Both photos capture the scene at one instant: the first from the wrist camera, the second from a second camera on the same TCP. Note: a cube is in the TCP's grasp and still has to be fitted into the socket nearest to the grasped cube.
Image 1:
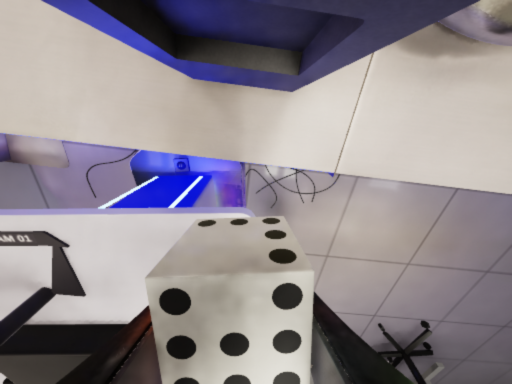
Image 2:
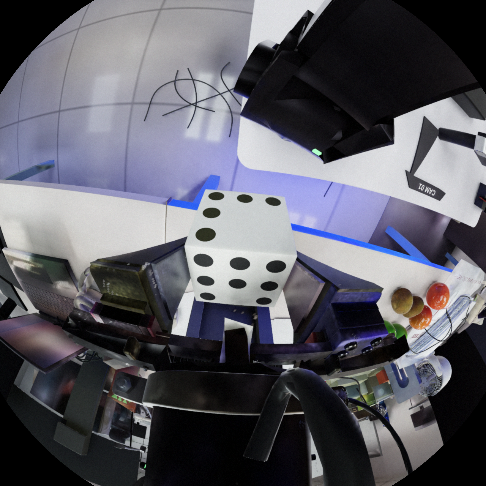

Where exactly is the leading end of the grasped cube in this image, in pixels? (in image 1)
(236, 235)
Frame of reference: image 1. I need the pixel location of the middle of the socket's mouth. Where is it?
(231, 47)
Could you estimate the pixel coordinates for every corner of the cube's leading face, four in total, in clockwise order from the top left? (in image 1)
(195, 218), (283, 215), (315, 269), (142, 277)
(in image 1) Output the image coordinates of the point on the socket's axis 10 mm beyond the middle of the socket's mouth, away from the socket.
(229, 80)
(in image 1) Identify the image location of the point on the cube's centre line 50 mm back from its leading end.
(241, 320)
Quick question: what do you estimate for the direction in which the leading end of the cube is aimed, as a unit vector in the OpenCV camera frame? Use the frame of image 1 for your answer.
[-0.03, -0.98, -0.19]
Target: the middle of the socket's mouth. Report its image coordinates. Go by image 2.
(230, 320)
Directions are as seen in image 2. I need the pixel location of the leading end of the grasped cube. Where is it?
(237, 273)
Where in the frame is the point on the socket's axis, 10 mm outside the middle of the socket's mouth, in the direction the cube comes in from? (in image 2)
(232, 315)
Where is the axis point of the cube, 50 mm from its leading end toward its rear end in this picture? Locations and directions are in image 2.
(242, 225)
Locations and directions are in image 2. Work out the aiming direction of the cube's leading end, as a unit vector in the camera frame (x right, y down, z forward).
[-0.08, 0.71, 0.70]
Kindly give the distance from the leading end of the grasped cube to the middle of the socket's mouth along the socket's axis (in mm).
76.3 mm
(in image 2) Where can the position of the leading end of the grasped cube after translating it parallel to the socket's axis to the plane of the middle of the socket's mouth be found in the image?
(222, 326)
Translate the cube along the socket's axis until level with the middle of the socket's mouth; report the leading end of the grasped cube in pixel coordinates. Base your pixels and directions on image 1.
(253, 42)
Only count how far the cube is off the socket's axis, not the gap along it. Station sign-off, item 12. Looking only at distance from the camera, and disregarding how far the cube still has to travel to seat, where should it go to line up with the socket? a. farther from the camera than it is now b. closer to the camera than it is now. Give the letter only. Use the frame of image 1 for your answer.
a
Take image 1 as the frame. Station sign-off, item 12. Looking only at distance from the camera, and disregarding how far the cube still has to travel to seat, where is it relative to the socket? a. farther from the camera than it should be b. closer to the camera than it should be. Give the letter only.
b
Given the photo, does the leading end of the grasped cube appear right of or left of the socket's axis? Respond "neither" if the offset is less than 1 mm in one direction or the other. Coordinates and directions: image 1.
right
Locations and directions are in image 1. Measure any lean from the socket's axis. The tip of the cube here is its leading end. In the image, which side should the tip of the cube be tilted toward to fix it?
Right
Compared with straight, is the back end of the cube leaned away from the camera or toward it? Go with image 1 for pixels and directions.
Toward the camera
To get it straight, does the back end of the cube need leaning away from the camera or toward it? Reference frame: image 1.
Away from the camera
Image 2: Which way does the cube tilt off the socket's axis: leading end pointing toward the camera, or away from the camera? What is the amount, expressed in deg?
away, 15°
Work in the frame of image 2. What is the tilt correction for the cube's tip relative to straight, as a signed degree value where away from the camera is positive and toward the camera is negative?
-15°
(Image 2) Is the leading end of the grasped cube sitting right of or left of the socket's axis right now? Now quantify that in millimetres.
left, 6.3 mm
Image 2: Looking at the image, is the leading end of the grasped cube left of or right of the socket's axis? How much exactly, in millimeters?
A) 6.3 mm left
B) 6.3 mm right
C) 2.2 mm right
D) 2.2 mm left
A
